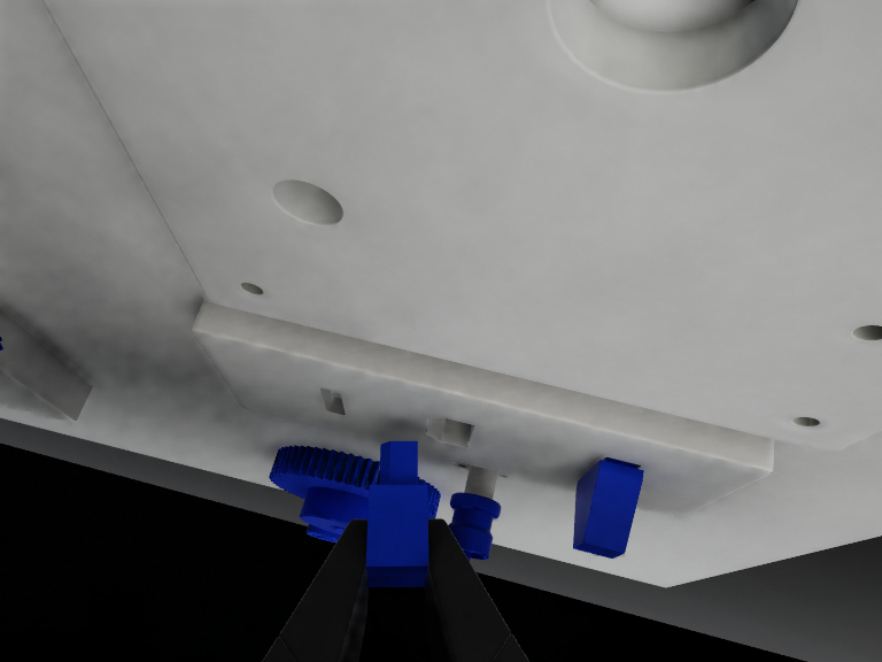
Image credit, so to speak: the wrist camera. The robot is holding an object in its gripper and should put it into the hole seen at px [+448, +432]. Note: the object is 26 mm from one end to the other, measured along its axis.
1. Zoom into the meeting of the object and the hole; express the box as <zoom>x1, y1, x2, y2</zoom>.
<zoom>170, 342, 490, 662</zoom>
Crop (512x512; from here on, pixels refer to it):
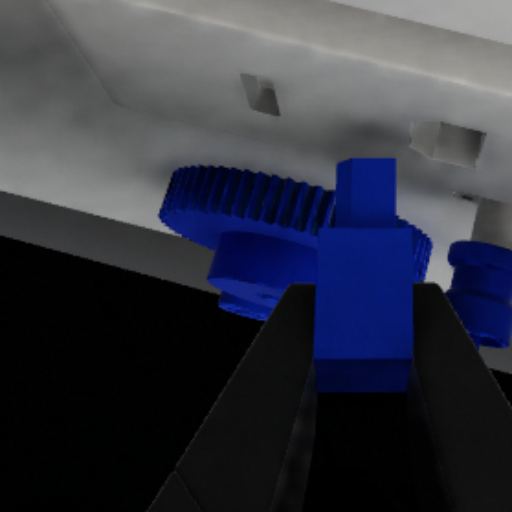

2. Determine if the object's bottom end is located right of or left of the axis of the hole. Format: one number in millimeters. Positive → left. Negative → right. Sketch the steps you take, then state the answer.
Leading end at (365, 179), hole at (444, 144)
Gap along the axis ≈ 7.7 mm
Pushed straight in, it lands at (379, 128)
Its miss has a component of 67.1 px left
Scale that way ≈ 7.05 px/mm
Offset = 67.1 / 7.05 = 9.5 mm
=> 9.5

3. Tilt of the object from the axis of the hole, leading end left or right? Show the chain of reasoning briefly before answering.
Leading end at (365, 179)
20 mm back along its center line: (363, 326)
If it were straight, that would be at (326, 324)
The difference has a component of 36.3 px right
At about 7.62 px/mm, that's 36.3 / 7.62 = 4.8 mm
Its back end leans asin(4.8 / 20) = 14° that way, so its leading end points left
=> left

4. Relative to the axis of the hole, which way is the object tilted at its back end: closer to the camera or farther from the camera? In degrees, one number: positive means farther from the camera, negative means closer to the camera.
-7
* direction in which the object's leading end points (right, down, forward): [-0.02, -0.86, 0.51]
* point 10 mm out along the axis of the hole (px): (428, 212)
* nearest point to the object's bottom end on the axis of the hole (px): (432, 196)
